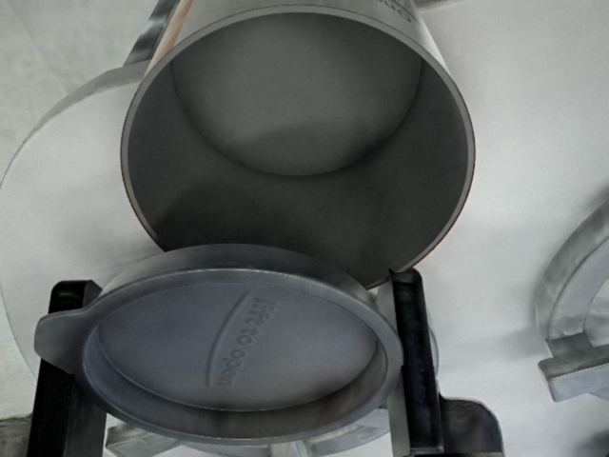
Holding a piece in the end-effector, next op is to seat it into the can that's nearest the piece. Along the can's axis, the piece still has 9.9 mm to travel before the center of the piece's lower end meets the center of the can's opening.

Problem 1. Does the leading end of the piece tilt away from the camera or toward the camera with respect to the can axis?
toward
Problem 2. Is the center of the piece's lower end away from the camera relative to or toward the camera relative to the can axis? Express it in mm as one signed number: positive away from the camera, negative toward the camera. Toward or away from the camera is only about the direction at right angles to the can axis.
34.4
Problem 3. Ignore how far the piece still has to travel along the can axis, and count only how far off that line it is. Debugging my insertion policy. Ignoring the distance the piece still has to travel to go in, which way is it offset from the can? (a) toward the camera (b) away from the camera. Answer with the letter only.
b
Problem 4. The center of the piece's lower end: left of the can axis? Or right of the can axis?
left
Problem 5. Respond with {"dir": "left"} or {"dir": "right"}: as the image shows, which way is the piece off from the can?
{"dir": "left"}
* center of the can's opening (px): (298, 181)
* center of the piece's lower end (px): (240, 341)
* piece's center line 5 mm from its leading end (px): (238, 362)
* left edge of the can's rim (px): (127, 172)
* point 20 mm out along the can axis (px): (299, 256)
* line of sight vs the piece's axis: 57.1°
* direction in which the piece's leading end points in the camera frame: [-0.03, -0.71, 0.70]
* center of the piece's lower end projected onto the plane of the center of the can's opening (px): (243, 305)
